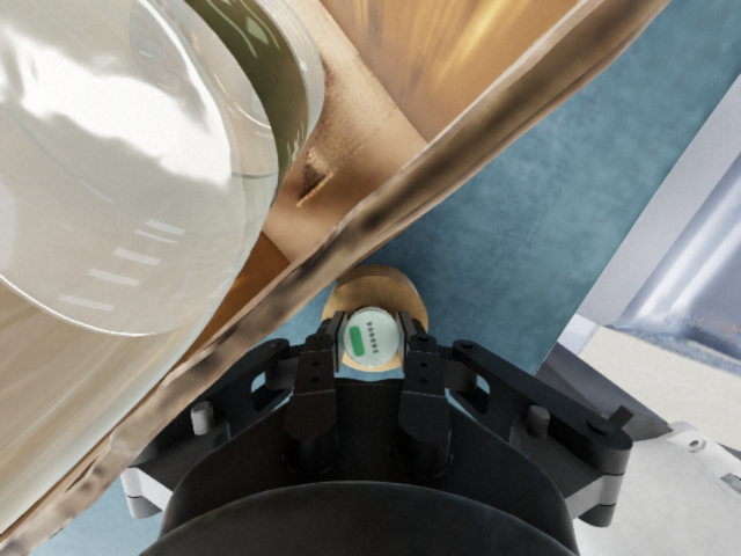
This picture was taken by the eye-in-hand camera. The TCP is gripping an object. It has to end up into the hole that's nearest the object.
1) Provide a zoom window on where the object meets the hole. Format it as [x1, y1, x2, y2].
[300, 270, 420, 390]
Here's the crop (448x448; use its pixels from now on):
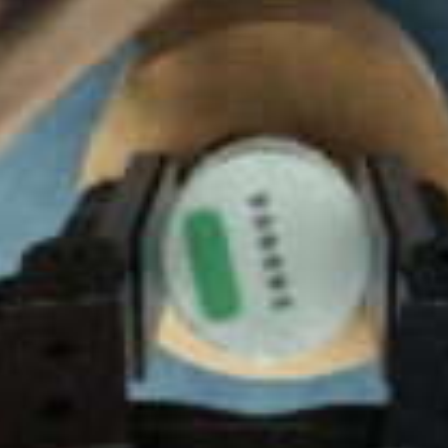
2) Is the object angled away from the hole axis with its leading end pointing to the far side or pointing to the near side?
Far side
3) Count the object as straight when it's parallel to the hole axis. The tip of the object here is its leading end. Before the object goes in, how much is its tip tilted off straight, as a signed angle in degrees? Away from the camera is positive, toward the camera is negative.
+21°
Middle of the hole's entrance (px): (278, 214)
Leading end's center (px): (266, 232)
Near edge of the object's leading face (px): (264, 135)
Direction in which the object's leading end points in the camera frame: [0.02, 0.07, 1.00]
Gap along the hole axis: 7.0 mm
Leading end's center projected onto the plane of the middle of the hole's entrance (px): (266, 213)
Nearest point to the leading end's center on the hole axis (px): (279, 233)
